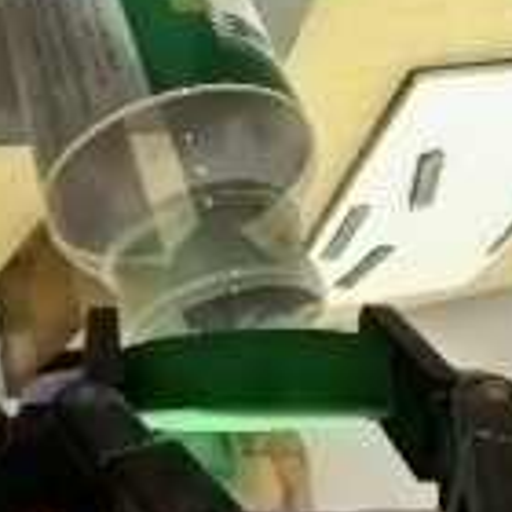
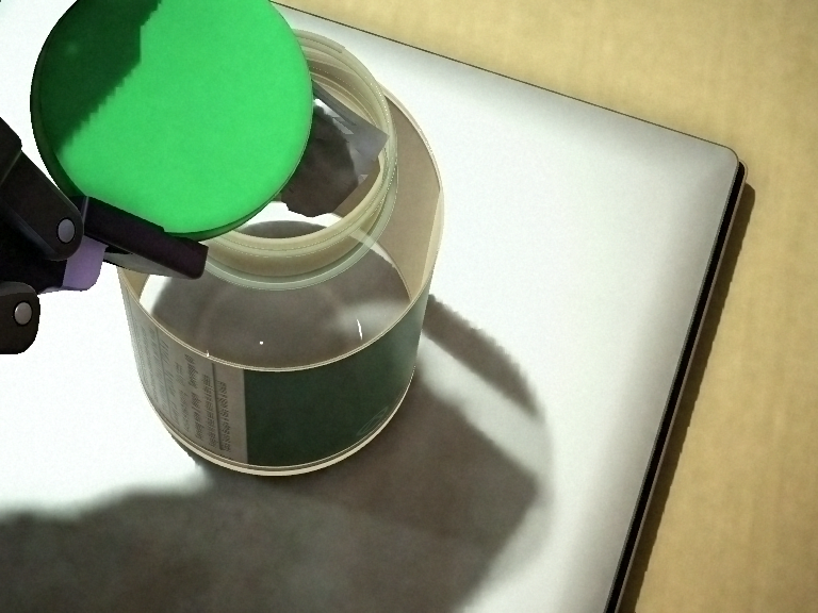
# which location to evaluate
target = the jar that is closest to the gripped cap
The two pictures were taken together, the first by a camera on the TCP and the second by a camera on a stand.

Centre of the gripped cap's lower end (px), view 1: (245, 356)
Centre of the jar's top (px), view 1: (229, 334)
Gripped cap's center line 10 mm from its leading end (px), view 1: (249, 402)
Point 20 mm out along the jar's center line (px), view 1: (254, 408)
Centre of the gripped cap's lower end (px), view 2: (169, 106)
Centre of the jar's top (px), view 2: (276, 133)
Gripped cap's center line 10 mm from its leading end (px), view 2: (175, 99)
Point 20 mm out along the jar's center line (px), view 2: (276, 98)
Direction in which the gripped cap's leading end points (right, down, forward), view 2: [-0.23, 0.06, 0.97]
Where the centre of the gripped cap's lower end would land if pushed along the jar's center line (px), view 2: (172, 132)
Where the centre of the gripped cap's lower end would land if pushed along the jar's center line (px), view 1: (225, 298)
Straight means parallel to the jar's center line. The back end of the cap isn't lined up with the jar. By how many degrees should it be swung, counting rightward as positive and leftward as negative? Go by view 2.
-9°
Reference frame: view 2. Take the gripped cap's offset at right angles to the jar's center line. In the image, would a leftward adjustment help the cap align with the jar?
No
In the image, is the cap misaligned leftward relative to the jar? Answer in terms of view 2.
Yes
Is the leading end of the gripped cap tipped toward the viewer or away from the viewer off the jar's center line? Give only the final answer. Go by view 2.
Away
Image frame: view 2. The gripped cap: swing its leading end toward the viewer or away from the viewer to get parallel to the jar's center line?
Toward
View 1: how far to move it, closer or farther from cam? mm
farther, 22.8 mm
